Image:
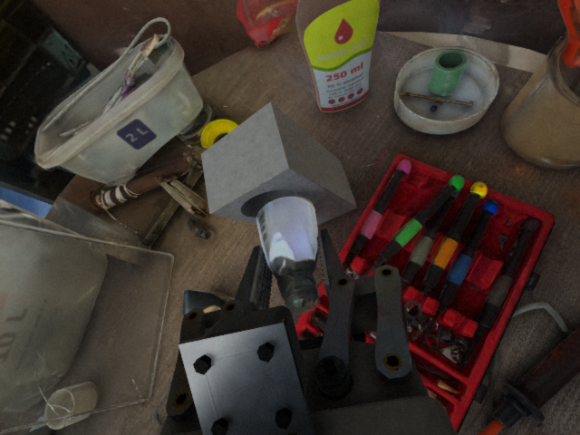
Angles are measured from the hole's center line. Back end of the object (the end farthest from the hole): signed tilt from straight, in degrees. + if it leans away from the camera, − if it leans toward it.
-8°
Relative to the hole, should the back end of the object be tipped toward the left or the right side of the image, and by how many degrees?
Toward the right side, 3 degrees
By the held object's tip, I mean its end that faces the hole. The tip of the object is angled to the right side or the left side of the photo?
It is angled to the right side.
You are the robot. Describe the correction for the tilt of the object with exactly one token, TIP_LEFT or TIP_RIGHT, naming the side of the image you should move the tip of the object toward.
TIP_LEFT
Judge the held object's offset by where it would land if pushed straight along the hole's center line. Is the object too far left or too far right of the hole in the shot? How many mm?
Right, 10 mm
